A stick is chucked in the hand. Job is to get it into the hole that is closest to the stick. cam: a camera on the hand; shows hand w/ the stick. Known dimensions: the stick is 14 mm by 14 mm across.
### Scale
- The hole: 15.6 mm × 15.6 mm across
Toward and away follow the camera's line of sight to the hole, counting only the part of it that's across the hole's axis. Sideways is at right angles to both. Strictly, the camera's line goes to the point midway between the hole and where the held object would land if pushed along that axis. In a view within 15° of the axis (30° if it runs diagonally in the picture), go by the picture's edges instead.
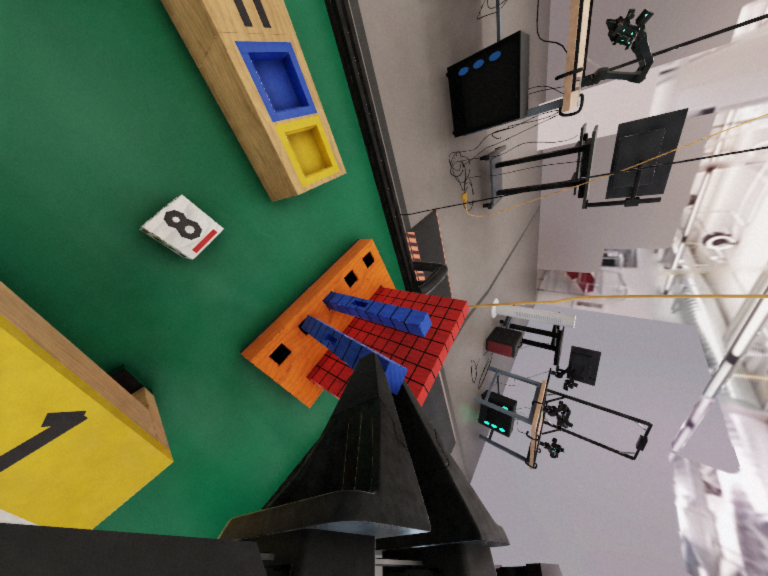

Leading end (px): (310, 323)
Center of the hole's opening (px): (308, 325)
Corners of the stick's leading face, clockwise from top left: (307, 314), (319, 319), (313, 332), (300, 327)
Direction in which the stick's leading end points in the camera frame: [-0.56, -0.07, 0.83]
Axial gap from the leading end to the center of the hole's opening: 4.7 mm
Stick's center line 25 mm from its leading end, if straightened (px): (325, 329)
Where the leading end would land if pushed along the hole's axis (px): (307, 322)

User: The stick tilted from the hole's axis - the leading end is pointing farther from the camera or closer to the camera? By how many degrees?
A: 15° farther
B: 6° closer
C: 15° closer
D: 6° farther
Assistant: A

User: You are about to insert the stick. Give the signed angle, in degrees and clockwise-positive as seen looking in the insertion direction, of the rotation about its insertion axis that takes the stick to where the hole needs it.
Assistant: +22°

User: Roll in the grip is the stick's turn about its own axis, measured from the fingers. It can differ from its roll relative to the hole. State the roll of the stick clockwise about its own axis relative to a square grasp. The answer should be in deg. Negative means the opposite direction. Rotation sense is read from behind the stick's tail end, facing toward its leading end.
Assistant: -9

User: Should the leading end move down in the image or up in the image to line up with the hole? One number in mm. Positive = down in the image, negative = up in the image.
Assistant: +2.4

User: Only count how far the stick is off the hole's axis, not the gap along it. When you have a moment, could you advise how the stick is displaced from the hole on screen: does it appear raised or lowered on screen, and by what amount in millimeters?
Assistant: Raised, 2.4 mm

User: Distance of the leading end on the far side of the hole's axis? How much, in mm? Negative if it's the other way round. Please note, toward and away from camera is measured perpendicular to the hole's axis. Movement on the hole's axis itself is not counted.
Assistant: -1.7
